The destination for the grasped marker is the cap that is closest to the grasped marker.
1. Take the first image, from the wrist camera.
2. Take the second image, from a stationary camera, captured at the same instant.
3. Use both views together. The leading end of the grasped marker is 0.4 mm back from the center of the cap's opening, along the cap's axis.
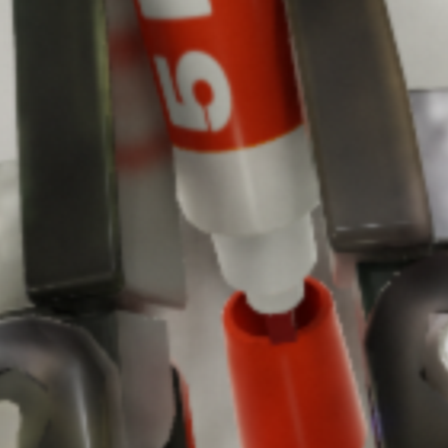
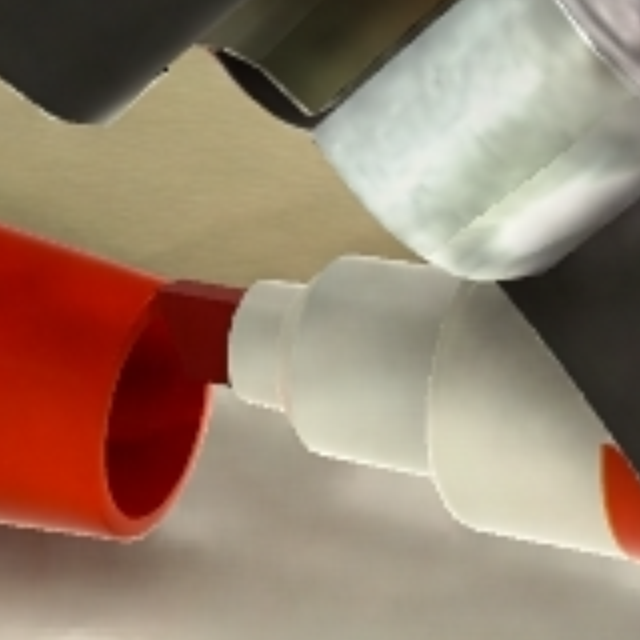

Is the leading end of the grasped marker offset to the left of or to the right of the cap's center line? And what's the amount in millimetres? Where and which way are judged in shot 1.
0.1 mm right

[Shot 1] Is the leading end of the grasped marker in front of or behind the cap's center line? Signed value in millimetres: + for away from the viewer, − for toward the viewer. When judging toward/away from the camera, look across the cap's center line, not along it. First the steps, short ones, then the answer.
Shot 1: leading end at [283, 334], cap at [276, 305]
Shot 2: leading end at [165, 309], cap at [155, 413]
Let g be the gap along the axis, d the offset away from shot 1's camera, and s the offset to the right in shot 1
s ≈ 0.1 mm
In shot 1 it looks -3.6 mm out along the axis: 0.79 g + 0.61 d = -3.6
In shot 2 it looks -5.8 mm across the axis (down is positive): 0.91 d + 0.41 s = -5.8
Solving: g = 0.4 mm, d = -6.4 mm
Answer: -6.4

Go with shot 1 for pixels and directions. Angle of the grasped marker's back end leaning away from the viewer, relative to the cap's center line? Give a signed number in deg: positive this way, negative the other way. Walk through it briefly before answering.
If it were straight, the grasped marker would be seen about 50° from end-on
It's seen about 47° from end-on
Its back end leans 50 - 47 = 3° toward the viewer, so its leading end points away from the viewer
Answer: -3
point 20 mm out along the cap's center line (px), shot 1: [248, 172]
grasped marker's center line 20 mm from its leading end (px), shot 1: [254, 200]
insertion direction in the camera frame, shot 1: [0.18, 0.90, 0.41]
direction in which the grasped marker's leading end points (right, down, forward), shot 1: [0.17, 0.87, 0.46]
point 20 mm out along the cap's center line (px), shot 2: [475, 489]
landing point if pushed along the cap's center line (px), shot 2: [159, 308]
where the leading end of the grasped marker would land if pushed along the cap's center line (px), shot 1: [284, 337]

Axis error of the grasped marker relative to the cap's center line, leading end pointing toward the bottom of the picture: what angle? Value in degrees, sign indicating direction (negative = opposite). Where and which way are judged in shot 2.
3
